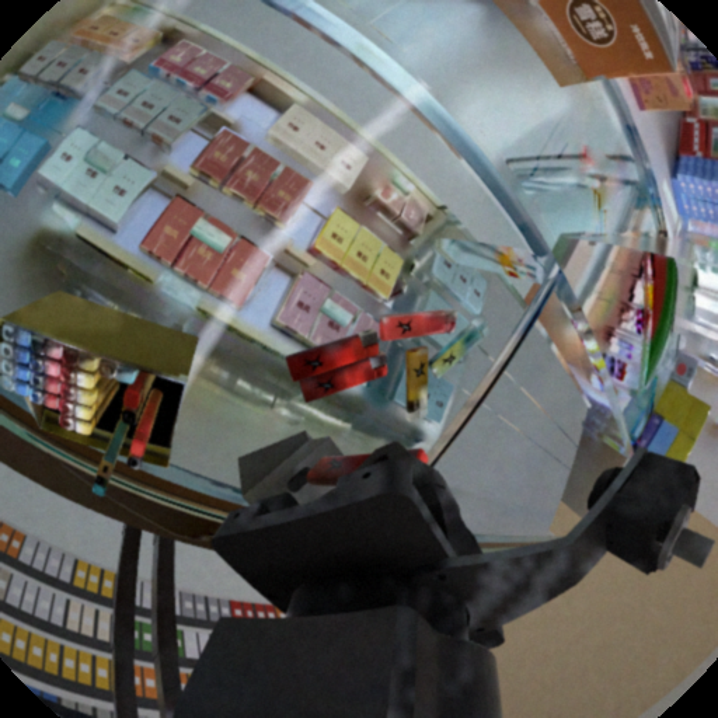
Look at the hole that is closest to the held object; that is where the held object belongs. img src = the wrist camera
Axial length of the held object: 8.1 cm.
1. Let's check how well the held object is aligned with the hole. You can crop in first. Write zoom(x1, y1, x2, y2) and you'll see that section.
zoom(250, 370, 400, 520)
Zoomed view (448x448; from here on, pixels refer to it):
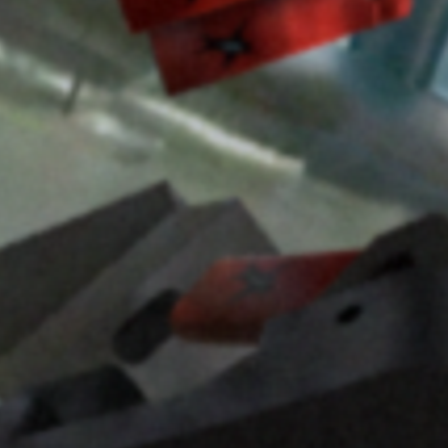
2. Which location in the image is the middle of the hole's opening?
(151, 327)
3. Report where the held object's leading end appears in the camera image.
(202, 300)
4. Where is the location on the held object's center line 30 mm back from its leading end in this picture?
(297, 299)
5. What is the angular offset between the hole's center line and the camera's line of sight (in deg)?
22°
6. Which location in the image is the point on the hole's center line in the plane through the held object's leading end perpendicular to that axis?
(202, 332)
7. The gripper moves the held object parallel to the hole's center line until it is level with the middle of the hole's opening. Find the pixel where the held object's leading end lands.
(151, 298)
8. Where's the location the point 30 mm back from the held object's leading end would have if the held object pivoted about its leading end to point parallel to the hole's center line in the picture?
(265, 301)
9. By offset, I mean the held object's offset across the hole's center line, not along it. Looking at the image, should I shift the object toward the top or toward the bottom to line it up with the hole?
Shift it toward the bottom of the image.
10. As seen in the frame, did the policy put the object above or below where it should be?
Above
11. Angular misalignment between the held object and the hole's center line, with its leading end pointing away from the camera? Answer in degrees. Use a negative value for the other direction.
-15
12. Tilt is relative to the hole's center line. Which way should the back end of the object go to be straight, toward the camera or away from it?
Toward the camera, by 15°.
